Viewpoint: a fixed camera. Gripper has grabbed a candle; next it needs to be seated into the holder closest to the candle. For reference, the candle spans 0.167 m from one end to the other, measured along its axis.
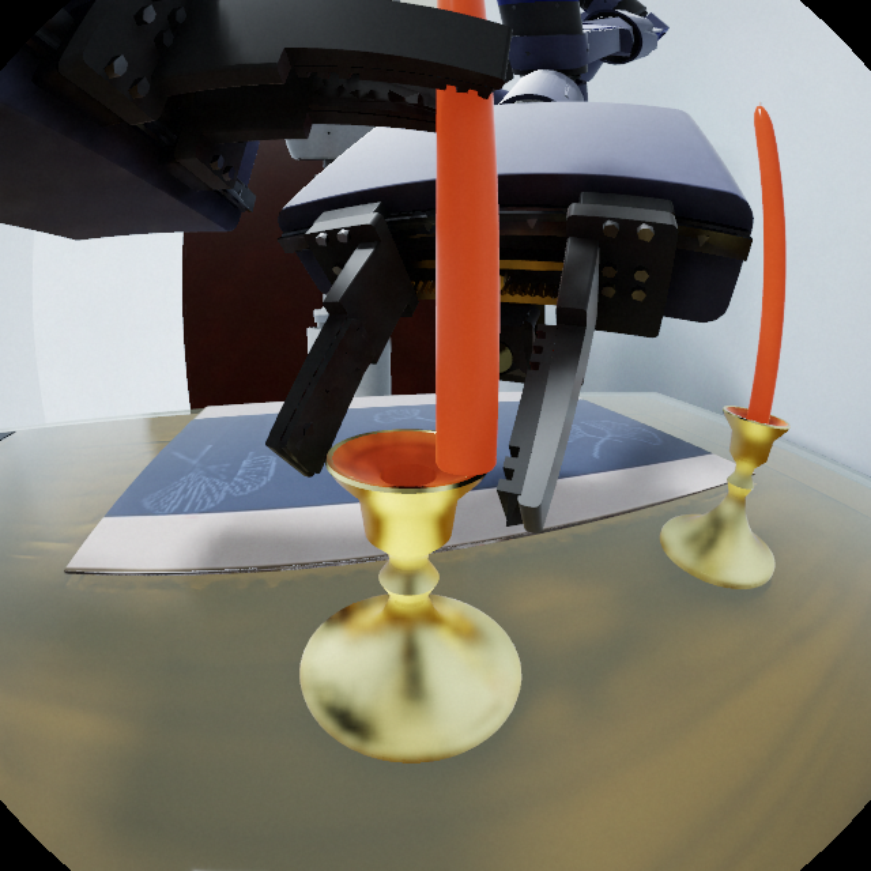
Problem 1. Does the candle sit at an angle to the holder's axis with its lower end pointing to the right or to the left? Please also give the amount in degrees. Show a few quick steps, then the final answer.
Lower end at x=465, y=466
50 mm back along its center line: x=467, y=202
If it were straight, that would be at x=476, y=196
The difference has a component of 8.0 px to the left
At about 5.59 px/mm, that's 8.0 / 5.59 = 1.4 mm
Its upper end leans asin(1.4 / 50) = 2° that way, so its lower end points to the right
Final answer: 2 degrees right
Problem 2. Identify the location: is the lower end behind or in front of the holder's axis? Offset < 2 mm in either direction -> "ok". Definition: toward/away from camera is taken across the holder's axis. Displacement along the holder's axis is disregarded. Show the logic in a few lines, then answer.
Lower end at x=465, y=466, holder at x=408, y=453
Gap along the axis ≈ 0.5 mm
Pushed straight in, it lands at x=465, y=469
Its miss has a component of 14.4 px toward the viewer
Scale that way ≈ 1.84 px/mm
Offset = 14.4 / 1.84 = 7.8 mm
Final answer: in front
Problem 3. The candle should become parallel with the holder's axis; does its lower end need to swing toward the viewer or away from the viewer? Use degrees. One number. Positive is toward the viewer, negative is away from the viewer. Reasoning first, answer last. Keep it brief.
Lower end at x=465, y=466
50 mm back along its center line: x=467, y=202
If it were straight, that would be at x=476, y=196
The difference has a component of 5.8 px away from the viewer
At about 1.55 px/mm, that's 5.8 / 1.55 = 3.7 mm
Its upper end leans asin(3.7 / 50) = 4° that way, so its lower end points toward the viewer
Final answer: -4
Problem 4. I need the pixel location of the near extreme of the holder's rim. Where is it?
x=401, y=484
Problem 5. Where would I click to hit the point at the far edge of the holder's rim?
x=413, y=431
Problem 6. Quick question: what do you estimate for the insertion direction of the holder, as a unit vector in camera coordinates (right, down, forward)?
[-0.03, 0.95, 0.31]
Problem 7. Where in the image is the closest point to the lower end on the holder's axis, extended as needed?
x=408, y=450
